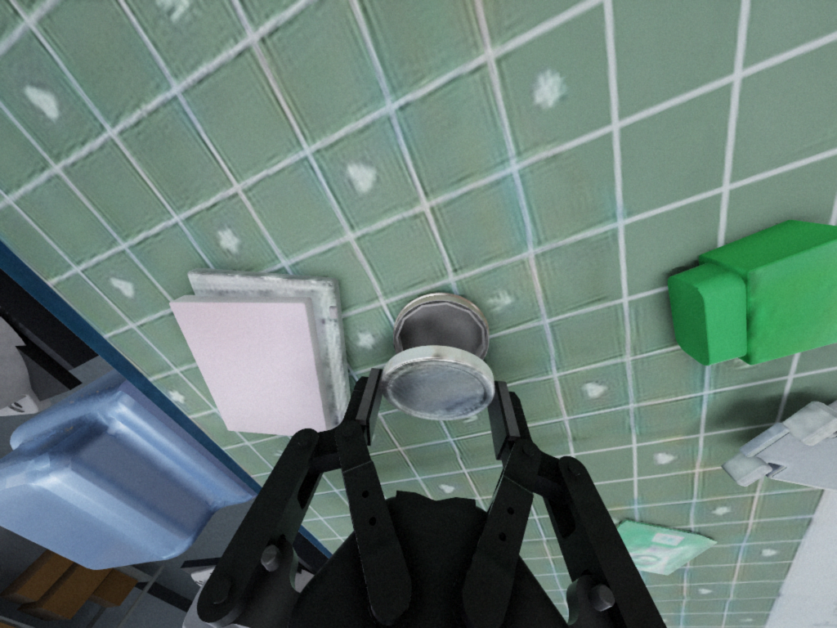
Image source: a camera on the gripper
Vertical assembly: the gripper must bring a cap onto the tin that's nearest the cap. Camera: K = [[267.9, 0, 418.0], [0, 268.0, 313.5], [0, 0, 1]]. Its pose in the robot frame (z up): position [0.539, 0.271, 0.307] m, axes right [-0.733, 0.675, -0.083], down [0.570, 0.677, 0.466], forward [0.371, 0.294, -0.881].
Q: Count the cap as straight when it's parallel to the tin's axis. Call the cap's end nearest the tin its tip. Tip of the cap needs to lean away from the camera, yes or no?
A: Yes

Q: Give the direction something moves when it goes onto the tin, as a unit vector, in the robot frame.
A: [0.00, 0.00, -1.00]

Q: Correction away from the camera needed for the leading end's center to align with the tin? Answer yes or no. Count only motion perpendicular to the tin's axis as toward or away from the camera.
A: No

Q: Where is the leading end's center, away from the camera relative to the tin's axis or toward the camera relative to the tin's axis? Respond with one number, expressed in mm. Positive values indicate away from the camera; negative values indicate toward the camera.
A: +11.4

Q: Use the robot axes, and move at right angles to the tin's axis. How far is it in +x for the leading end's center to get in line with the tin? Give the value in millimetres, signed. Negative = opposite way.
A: -8.7

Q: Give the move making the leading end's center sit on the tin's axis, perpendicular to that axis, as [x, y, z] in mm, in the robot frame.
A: [-8.7, -7.5, 0.0]

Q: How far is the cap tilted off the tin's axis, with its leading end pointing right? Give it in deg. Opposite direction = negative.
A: 0

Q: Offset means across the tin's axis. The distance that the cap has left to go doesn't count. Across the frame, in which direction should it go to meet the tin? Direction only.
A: right

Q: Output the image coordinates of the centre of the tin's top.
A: (440, 343)

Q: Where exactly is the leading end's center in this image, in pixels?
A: (437, 381)

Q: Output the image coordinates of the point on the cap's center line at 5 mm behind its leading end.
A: (436, 388)

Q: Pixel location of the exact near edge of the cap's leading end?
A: (437, 345)

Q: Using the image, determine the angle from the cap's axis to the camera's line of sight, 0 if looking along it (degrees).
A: 57

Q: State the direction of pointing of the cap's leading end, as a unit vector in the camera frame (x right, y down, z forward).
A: [0.08, -0.68, 0.73]

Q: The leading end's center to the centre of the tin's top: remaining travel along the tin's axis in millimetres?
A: 24.2 mm

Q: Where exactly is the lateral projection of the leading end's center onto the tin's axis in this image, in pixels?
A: (439, 366)

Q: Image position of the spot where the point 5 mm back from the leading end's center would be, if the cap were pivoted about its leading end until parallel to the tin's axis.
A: (436, 386)

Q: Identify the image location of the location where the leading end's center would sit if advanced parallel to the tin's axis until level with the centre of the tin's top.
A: (437, 357)
